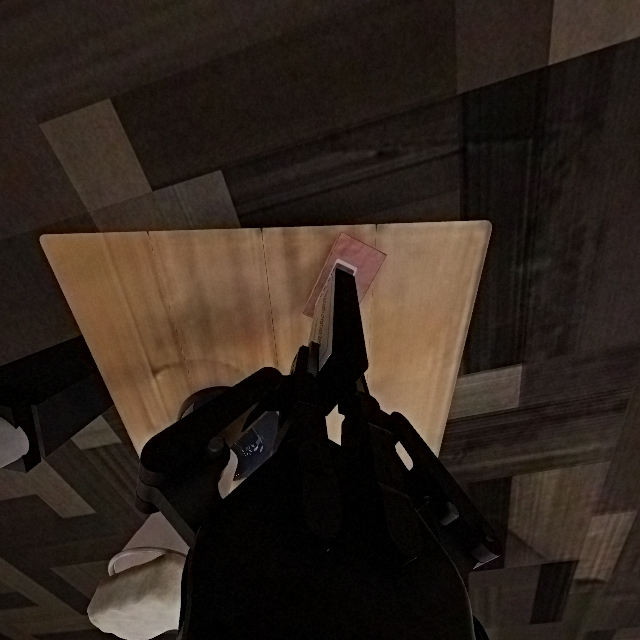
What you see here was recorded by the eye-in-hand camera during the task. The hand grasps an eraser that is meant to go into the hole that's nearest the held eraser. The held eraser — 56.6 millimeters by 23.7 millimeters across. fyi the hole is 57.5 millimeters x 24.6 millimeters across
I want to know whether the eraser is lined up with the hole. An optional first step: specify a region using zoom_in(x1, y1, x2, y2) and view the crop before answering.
zoom_in(210, 210, 430, 430)
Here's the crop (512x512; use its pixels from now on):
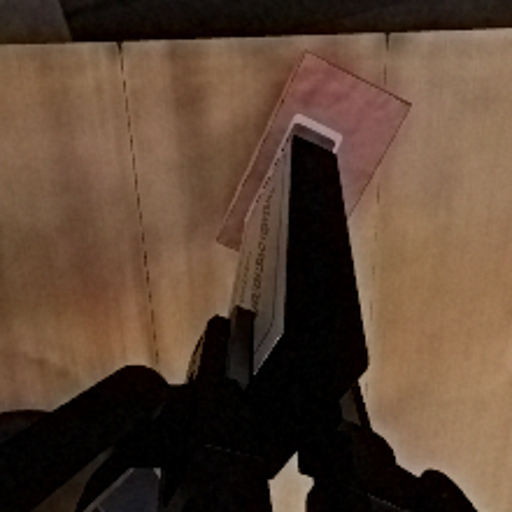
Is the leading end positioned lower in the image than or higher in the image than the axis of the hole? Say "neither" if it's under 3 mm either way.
neither
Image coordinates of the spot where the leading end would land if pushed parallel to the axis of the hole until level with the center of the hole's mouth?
(285, 181)
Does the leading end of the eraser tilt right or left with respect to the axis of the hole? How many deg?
Right, 4°
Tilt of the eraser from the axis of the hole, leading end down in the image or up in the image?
Up
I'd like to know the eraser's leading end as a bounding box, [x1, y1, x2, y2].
[243, 132, 337, 244]
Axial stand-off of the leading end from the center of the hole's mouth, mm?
Unclear from nearly end-on: roughly 7 to 35 mm. A look from the side would settle it.
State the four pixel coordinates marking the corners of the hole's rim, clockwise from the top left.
(295, 121), (337, 141), (288, 235), (249, 217)
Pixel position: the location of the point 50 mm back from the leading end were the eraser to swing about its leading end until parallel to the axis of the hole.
(294, 220)
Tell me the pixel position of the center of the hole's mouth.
(291, 180)
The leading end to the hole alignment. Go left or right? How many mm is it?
Right, 3 mm
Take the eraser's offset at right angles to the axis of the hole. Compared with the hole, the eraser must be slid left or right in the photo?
Right
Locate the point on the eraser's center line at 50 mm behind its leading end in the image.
(285, 246)
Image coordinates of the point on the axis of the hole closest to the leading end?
(295, 191)
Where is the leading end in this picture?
(288, 192)
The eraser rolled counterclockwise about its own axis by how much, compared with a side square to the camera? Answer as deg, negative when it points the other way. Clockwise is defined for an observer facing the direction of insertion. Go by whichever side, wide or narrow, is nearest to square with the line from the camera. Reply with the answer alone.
-24
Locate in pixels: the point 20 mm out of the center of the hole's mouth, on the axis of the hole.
(294, 188)
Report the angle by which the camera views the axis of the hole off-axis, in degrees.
12°
